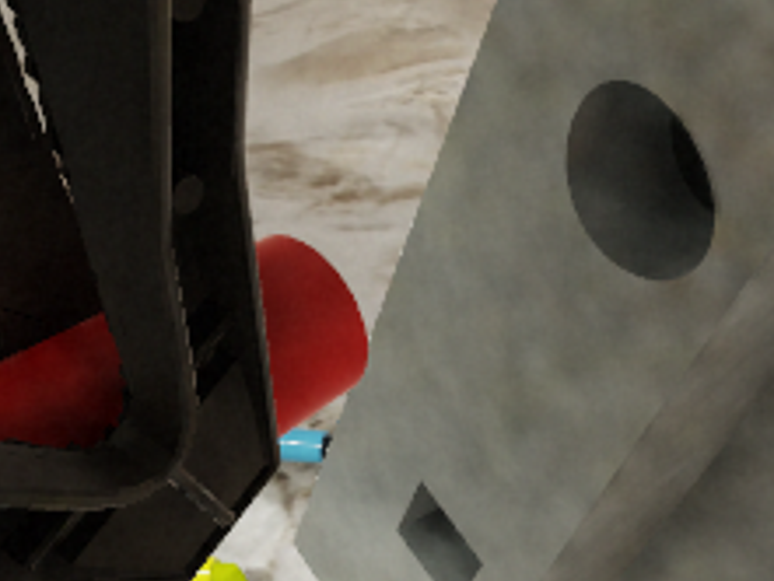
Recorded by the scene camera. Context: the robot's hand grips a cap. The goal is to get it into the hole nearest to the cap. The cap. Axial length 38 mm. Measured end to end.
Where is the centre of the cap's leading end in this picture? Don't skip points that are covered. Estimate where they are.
[306, 314]
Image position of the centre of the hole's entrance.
[635, 184]
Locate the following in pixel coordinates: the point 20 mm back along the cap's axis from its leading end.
[127, 417]
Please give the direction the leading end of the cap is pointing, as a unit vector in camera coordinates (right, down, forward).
[0.64, -0.44, 0.63]
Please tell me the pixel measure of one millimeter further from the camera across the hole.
6.5
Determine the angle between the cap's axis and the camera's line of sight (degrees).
56°
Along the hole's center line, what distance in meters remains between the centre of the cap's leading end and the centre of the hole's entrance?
0.038 m
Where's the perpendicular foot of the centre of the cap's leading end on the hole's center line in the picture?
[325, 314]
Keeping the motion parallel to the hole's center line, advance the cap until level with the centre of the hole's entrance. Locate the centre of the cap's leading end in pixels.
[612, 187]
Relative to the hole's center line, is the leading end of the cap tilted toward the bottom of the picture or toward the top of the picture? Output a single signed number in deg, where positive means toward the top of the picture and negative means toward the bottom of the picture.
6
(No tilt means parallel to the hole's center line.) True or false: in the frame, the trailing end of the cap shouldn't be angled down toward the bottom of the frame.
True
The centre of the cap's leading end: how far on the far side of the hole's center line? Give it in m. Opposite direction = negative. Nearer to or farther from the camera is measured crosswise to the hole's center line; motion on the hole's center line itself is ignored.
0.003
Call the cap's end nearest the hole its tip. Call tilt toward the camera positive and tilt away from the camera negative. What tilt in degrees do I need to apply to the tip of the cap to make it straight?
+8°
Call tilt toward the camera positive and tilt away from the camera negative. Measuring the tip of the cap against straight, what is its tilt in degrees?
-8°
